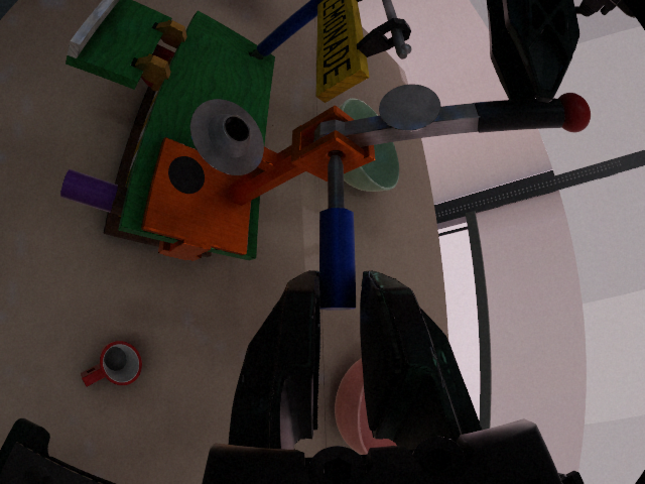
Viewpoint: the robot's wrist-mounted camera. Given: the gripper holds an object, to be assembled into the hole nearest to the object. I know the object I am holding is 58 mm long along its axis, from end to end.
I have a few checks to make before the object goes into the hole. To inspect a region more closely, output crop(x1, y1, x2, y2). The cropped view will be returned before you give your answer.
crop(290, 110, 400, 220)
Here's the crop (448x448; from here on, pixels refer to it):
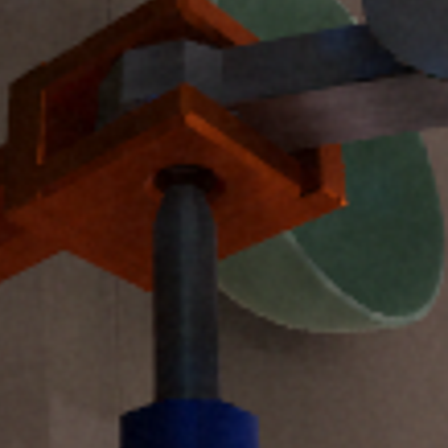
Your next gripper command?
Shift the object 5 mm away from the camera. Then slide it straight in.
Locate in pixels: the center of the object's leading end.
(183, 191)
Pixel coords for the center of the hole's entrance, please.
(185, 185)
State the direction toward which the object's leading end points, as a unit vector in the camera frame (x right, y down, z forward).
[0.00, -0.96, 0.29]
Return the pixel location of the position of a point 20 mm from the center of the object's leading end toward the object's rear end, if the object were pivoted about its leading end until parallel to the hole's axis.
(186, 379)
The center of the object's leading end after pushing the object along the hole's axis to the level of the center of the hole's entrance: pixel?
(183, 160)
